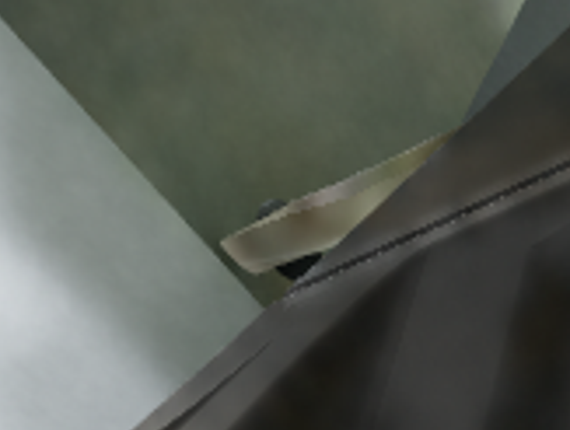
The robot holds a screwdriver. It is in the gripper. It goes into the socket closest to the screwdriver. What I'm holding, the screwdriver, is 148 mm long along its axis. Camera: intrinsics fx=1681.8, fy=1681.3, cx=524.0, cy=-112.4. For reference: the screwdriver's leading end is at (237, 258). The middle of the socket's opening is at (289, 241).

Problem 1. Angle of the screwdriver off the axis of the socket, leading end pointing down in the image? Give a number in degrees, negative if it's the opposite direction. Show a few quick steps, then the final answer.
Leading end at (237, 258)
10 mm back along its center line: (347, 209)
If it were straight, that would be at (347, 198)
The difference has a component of 9.4 px down in the image
At about 16.65 px/mm, that's 9.4 / 16.65 = 0.6 mm
Its back end leans asin(0.6 / 10) = 3° that way, so its leading end points up in the image
Answer: -3
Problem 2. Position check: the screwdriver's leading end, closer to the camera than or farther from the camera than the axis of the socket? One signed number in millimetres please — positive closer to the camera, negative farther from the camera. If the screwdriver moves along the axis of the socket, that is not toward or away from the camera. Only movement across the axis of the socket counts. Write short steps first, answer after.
Leading end at (237, 258), socket at (289, 241)
Gap along the axis ≈ 0.6 mm
Pushed straight in, it lands at (230, 261)
Its miss has a component of 61.6 px closer to the camera
Scale that way ≈ 10.6 px/mm
Offset = 61.6 / 10.6 = 5.8 mm
Answer: 5.8
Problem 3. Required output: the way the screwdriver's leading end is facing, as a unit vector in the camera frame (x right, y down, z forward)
[-0.75, 0.41, 0.52]
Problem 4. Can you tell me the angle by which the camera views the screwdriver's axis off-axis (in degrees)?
45 degrees
